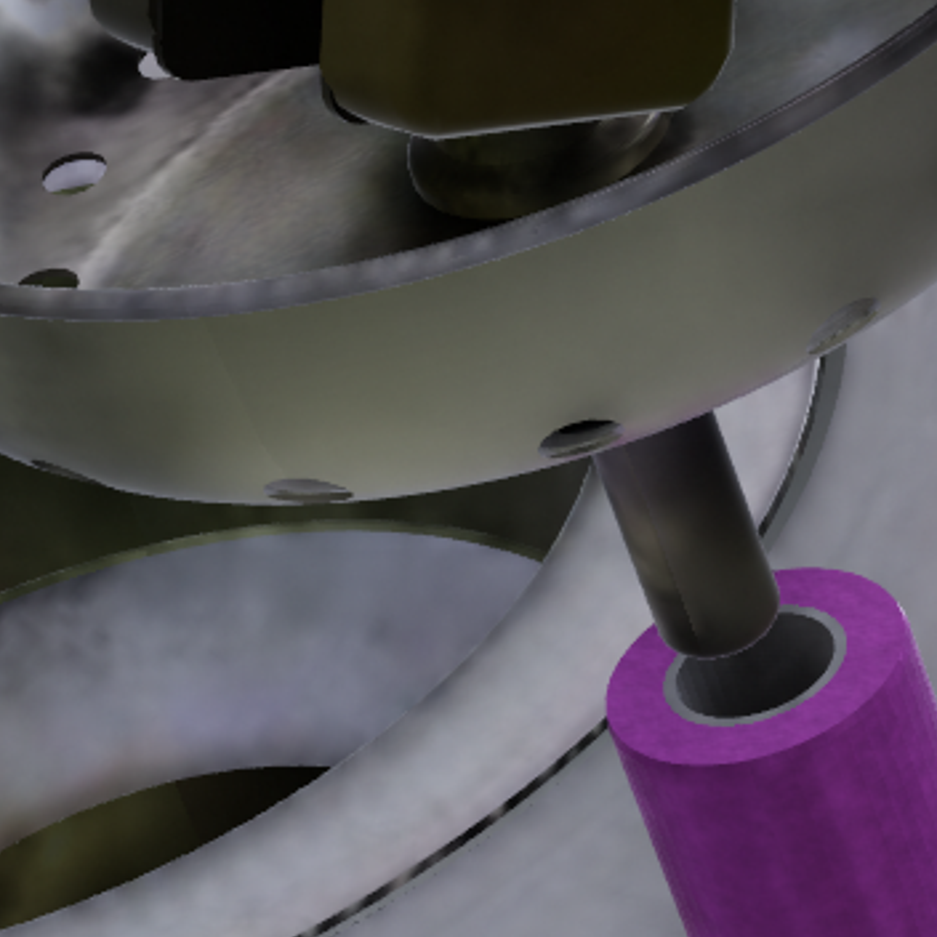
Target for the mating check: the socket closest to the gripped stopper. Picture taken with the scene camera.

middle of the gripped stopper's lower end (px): (725,630)
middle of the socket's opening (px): (755,665)
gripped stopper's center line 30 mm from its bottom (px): (558,178)
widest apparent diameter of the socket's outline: 166 px
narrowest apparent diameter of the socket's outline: 93 px
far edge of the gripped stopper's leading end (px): (713,596)
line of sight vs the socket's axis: 56°
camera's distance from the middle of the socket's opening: 51.9 cm
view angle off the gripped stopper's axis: 56°
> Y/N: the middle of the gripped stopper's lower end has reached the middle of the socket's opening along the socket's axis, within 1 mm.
no
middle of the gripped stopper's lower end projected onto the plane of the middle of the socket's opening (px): (755,711)
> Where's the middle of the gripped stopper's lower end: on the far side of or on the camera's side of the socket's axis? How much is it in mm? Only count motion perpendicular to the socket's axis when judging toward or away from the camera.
camera's side, 4.1 mm
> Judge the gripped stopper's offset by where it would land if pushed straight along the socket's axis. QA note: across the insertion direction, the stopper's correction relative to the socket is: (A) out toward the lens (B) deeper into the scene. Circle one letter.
B
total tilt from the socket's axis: 0°
